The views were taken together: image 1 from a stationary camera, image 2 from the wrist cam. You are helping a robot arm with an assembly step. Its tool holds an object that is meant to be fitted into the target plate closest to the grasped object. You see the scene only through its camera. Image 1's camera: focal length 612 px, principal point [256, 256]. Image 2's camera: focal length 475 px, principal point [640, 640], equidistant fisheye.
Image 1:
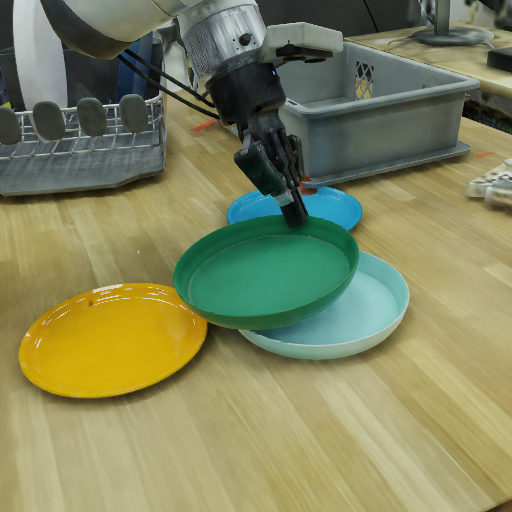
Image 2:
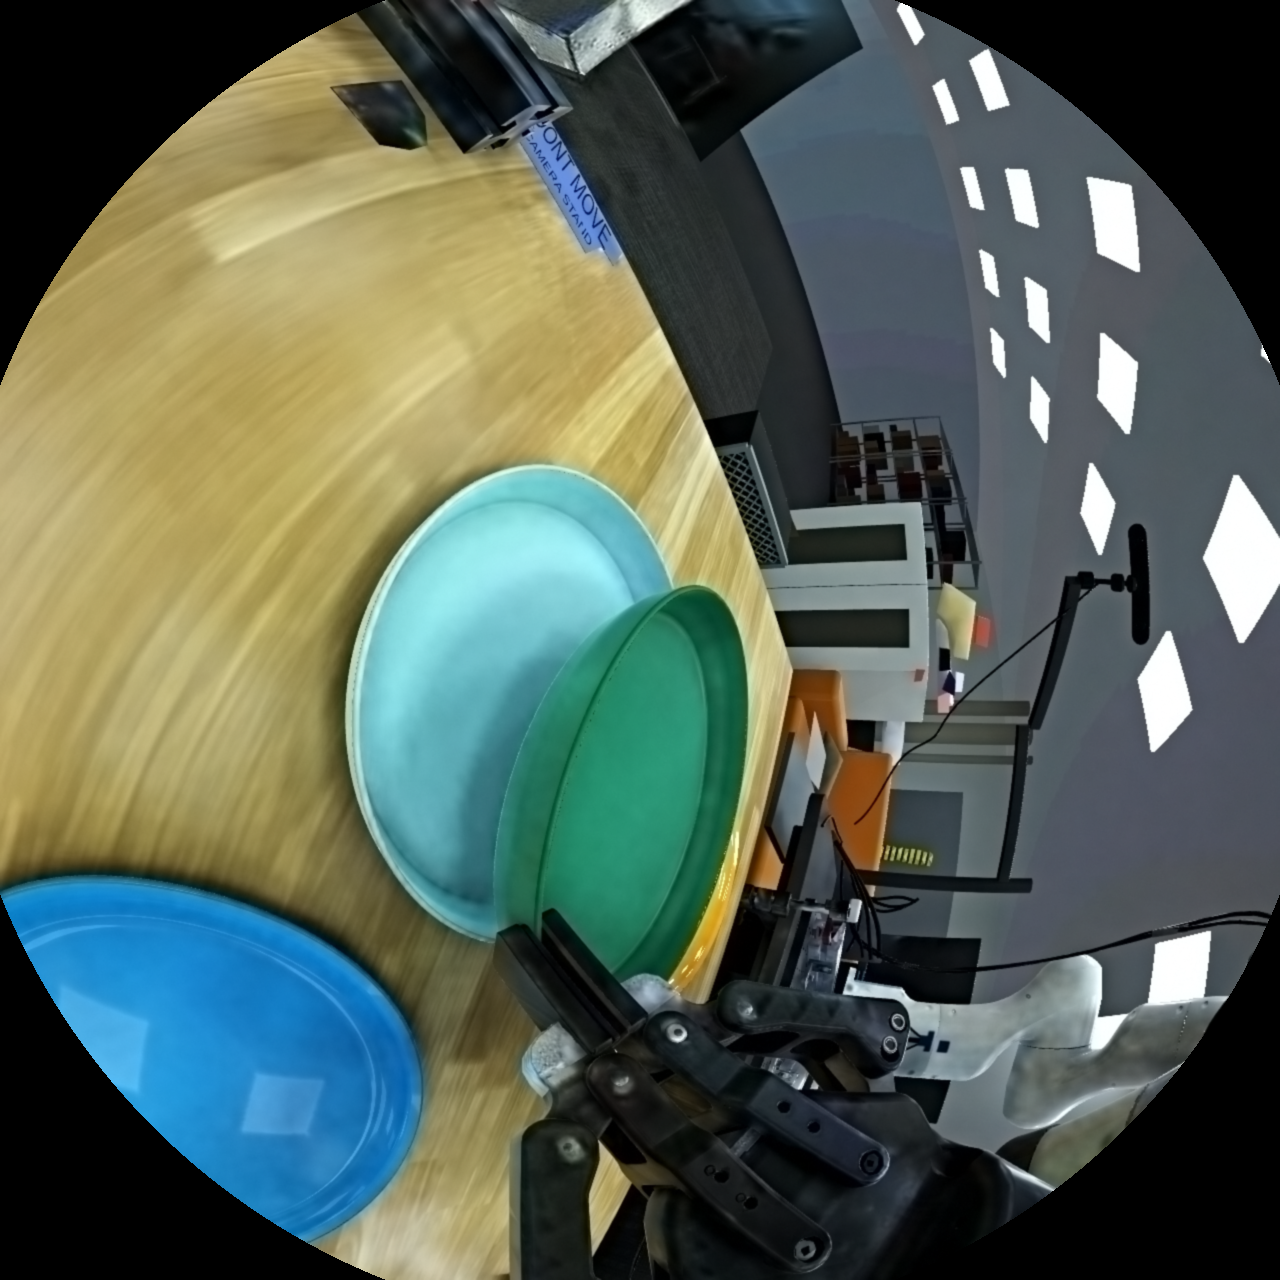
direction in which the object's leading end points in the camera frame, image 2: [-0.89, -0.09, 0.45]
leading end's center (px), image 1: [268, 278]
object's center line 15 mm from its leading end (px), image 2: [665, 818]
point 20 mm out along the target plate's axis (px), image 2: [627, 716]
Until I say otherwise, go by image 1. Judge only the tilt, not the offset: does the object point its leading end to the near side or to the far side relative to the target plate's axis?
far side
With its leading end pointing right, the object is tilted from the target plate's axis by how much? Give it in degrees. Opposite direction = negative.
6.2
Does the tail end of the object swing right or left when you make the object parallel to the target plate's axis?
right
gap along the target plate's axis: 11.0 mm
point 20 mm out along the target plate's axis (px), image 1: [314, 271]
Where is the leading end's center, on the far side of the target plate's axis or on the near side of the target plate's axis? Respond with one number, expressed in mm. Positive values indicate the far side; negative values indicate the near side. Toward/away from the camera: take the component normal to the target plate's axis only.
4.4
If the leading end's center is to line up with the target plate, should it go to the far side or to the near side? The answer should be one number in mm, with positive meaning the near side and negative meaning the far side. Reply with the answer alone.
4.4
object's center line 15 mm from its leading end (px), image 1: [265, 265]
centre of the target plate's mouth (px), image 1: [314, 288]
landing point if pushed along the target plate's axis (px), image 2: [611, 805]
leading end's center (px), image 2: [632, 809]
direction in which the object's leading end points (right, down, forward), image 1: [0.16, 0.85, 0.51]
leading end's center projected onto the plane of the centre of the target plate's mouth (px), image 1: [268, 287]
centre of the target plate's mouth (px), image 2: [583, 711]
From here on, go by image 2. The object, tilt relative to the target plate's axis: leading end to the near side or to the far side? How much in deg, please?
5.6 degrees to the near side
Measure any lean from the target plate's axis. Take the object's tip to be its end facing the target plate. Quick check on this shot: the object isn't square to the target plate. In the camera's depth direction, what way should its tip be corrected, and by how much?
Away from the camera, 5.6°
